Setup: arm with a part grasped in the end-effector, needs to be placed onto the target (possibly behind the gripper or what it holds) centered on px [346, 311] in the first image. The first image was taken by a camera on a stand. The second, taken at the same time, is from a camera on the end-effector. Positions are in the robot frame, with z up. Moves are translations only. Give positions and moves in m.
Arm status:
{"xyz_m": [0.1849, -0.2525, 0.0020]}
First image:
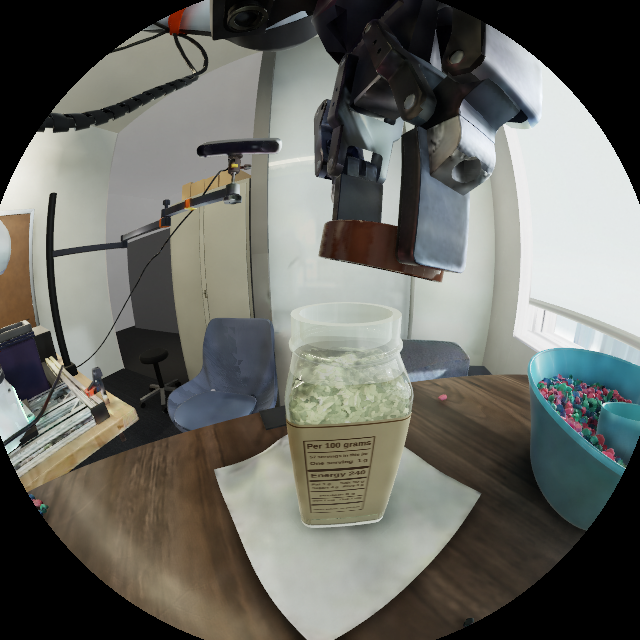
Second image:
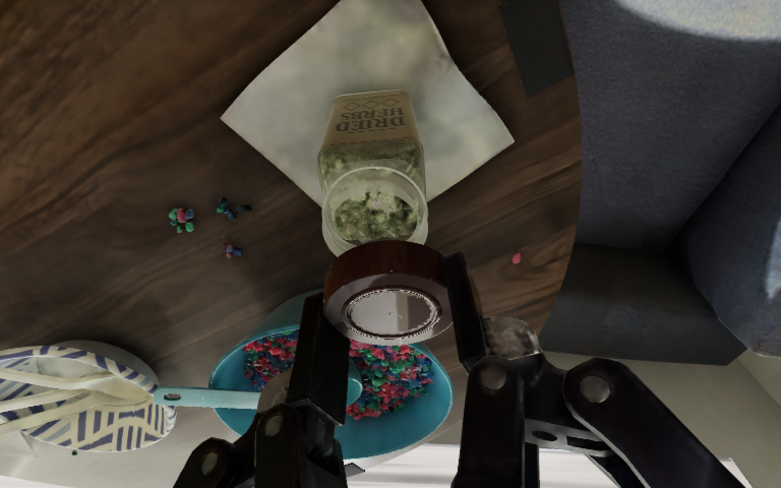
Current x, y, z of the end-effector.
[0.1849, -0.2525, 0.0020]
